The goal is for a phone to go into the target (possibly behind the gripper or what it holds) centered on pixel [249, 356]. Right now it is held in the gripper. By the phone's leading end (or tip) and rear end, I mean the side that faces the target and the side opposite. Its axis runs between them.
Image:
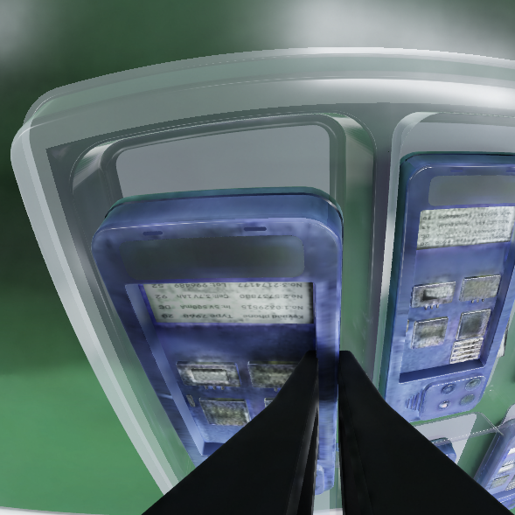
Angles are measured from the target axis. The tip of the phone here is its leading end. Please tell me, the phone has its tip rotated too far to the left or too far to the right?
Too far to the right.
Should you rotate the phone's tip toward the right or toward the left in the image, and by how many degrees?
Toward the left, 12°
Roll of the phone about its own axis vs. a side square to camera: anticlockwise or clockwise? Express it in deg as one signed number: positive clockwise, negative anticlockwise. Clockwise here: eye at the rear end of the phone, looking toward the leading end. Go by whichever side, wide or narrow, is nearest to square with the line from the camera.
-12
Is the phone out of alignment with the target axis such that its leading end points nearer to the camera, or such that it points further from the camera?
nearer
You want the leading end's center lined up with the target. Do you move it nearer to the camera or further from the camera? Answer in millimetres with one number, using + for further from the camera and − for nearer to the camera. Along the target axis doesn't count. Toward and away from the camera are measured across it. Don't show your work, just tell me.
5.3
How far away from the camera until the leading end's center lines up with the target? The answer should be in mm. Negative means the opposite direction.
5.3
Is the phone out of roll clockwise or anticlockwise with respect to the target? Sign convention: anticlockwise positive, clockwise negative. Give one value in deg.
0
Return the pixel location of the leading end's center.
(255, 373)
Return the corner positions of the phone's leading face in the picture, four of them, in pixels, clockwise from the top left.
(104, 196), (355, 183), (340, 464), (210, 460)
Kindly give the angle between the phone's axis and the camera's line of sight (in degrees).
53
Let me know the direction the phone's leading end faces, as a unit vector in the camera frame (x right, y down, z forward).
[0.02, -0.74, 0.68]
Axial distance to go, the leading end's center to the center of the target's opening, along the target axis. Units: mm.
13.8 mm
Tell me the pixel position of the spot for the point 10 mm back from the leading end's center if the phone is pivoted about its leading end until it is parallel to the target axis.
(258, 396)
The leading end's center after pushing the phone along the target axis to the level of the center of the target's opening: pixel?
(251, 344)
